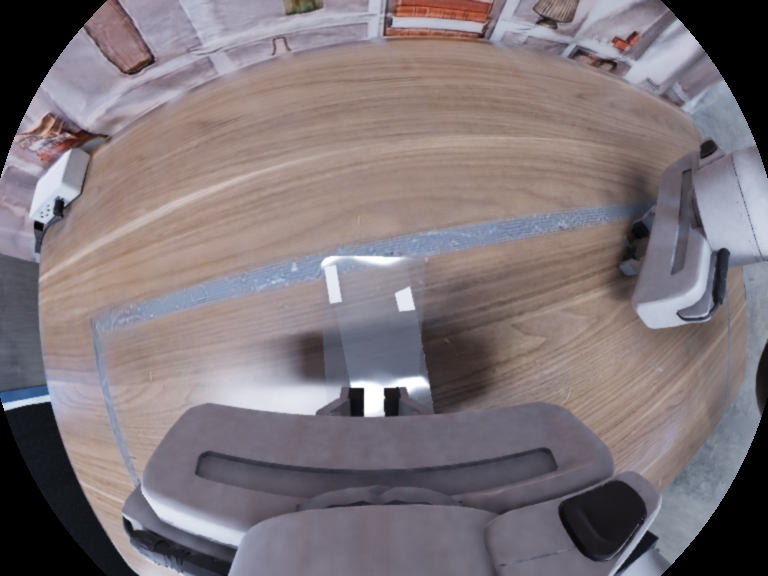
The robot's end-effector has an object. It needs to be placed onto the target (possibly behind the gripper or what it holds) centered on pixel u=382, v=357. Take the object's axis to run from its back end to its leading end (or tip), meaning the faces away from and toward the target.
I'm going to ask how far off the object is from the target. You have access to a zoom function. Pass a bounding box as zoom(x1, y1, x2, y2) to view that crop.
zoom(200, 160, 540, 500)
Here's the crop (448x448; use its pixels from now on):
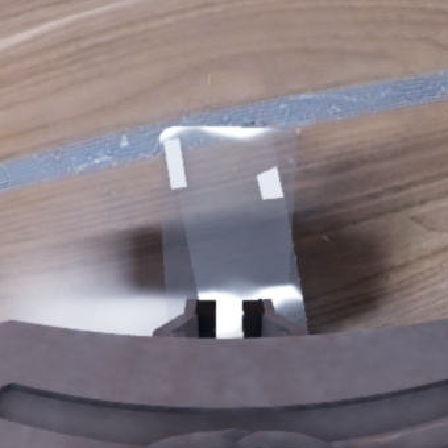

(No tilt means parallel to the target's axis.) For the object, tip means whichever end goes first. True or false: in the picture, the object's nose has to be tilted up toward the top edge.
False

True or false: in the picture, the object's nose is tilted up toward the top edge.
True

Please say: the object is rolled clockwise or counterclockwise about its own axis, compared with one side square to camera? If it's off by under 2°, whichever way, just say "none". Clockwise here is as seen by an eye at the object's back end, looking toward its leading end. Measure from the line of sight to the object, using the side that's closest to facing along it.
none

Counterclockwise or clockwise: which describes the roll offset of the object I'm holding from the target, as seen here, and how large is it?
Clockwise, 11°.

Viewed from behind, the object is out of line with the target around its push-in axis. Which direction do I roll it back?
Counterclockwise

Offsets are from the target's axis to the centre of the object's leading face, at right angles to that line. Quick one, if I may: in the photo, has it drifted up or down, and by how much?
Down, 7.3 mm

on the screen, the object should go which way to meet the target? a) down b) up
b

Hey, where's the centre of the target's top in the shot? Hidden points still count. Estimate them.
(240, 260)

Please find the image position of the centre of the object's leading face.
(226, 285)

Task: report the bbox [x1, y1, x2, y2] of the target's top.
[163, 121, 314, 384]

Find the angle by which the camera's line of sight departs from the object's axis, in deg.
29

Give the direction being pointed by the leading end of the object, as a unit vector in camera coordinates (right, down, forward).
[-0.04, -0.18, 0.98]

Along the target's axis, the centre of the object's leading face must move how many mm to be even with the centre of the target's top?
Can't tell exactly from nearly end-on: about 20 to 42 mm. A look from the side would settle it.

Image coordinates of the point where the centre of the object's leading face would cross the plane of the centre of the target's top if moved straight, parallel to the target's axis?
(226, 272)
